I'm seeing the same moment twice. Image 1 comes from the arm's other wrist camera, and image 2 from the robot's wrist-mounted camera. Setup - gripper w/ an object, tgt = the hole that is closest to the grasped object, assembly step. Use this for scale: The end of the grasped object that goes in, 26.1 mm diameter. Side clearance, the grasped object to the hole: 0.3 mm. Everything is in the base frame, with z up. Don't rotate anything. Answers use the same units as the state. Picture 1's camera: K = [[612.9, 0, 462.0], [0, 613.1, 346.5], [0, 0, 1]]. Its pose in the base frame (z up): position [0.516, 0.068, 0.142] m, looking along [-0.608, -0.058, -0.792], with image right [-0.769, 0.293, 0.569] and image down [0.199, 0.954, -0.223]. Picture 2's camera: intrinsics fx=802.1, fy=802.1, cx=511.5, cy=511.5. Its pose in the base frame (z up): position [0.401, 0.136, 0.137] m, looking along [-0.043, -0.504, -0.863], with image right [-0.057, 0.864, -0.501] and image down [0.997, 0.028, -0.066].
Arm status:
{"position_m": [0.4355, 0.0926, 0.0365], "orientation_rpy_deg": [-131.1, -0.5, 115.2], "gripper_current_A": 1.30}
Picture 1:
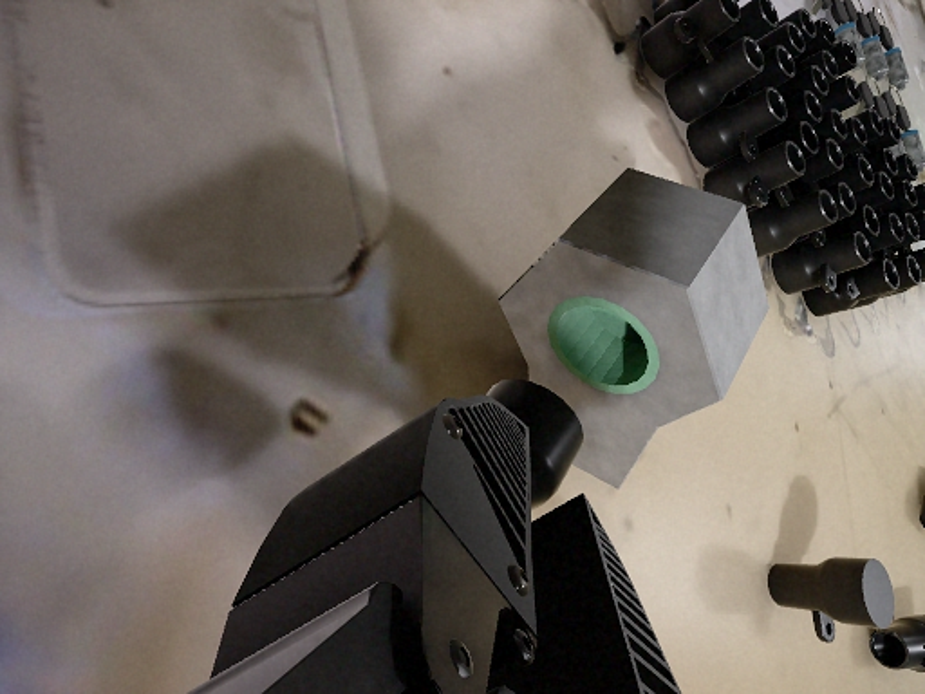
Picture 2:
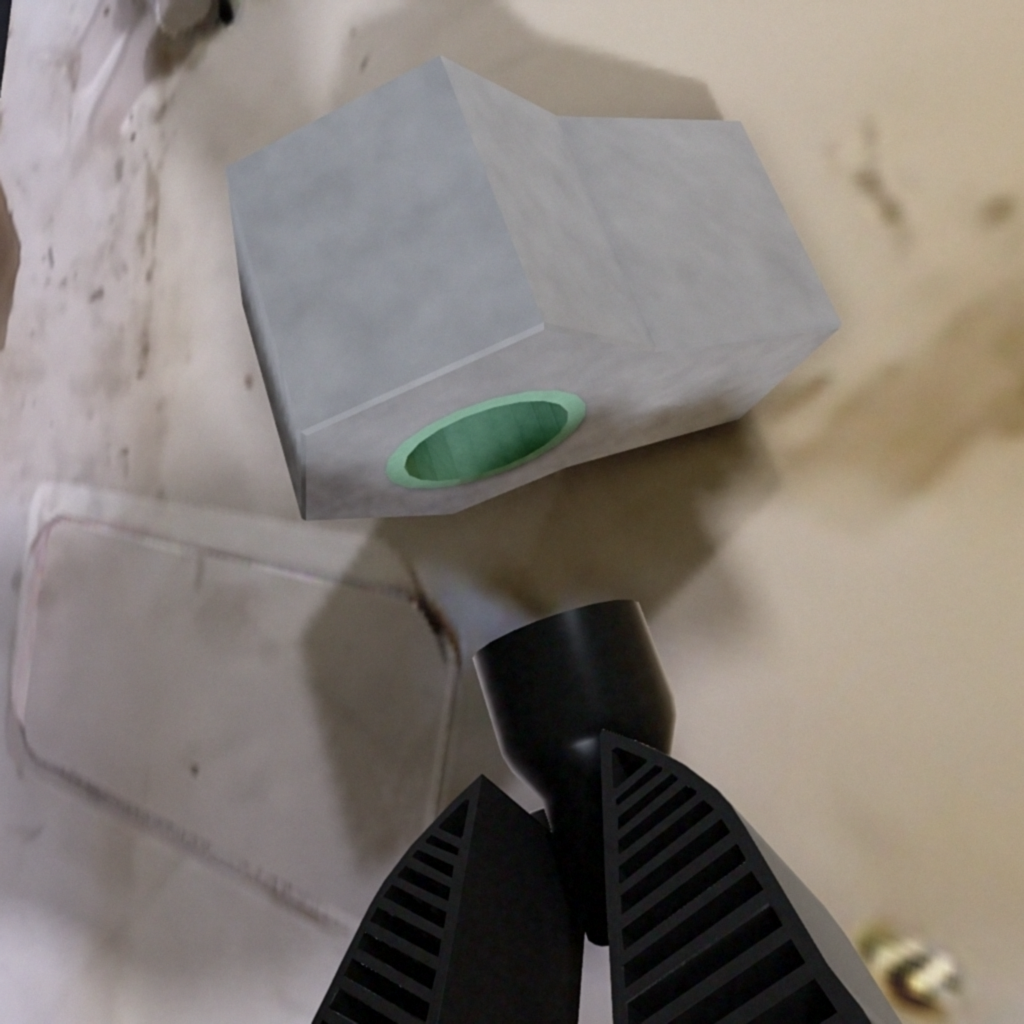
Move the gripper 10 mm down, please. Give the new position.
[0.4355, 0.0926, 0.0265]
